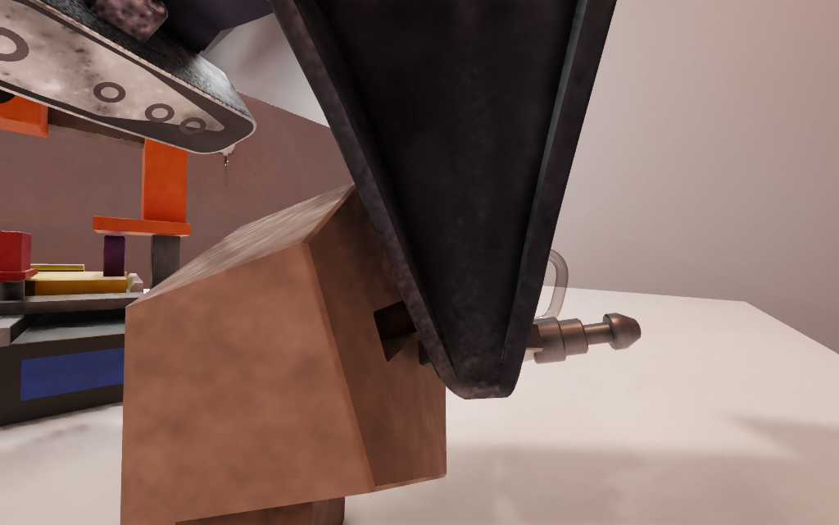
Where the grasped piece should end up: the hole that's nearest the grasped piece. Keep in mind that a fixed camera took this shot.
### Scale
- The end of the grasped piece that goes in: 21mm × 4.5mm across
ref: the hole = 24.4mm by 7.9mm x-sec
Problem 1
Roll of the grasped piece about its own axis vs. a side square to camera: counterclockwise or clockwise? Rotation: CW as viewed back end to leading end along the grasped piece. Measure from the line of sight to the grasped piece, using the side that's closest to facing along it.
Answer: Clockwise
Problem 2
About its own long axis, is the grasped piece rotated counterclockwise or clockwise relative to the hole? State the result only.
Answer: Clockwise
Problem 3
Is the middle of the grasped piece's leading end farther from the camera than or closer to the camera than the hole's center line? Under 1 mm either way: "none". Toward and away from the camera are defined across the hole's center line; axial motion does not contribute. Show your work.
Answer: Leading end at x=425, y=355, hole at x=402, y=322
Gap along the axis ≈ 2.1 mm
Pushed straight in, it lands at x=415, y=358
Its miss has a component of 4.0 px farther from the camera
Scale that way ≈ 1.67 px/mm
Offset = 4.0 / 1.67 = 2.4 mm
=> Farther
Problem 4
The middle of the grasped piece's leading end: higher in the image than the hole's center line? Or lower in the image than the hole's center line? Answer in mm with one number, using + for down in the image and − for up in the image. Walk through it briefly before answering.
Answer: Leading end at x=425, y=355, hole at x=402, y=322
Gap along the axis ≈ 2.1 mm
Pushed straight in, it lands at x=415, y=358
Its miss has a component of 37.6 px down in the image
Scale that way ≈ 5.36 px/mm
Offset = 37.6 / 5.36 = 7.0 mm
=> 7.0
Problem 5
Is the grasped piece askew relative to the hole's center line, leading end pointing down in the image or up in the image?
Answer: Up
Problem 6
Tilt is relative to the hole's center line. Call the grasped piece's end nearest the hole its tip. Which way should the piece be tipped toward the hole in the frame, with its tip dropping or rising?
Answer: dropping
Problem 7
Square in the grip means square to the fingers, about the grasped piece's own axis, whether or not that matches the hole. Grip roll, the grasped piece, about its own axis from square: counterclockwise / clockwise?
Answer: Clockwise
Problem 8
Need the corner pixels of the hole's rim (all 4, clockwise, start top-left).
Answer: x=372, y=312, x=413, y=296, x=423, y=330, x=386, y=362
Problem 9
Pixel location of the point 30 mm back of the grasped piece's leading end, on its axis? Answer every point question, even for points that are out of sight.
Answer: x=595, y=333
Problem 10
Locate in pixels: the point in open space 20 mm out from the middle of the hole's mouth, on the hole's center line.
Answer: x=506, y=294
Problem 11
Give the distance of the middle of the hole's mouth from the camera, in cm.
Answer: 6.2 cm
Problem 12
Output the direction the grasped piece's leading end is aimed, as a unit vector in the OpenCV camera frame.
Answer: [-0.95, 0.19, 0.24]
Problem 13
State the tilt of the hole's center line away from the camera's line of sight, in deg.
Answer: 71°
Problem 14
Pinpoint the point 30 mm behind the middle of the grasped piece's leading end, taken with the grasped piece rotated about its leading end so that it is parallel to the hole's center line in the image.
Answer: x=589, y=315
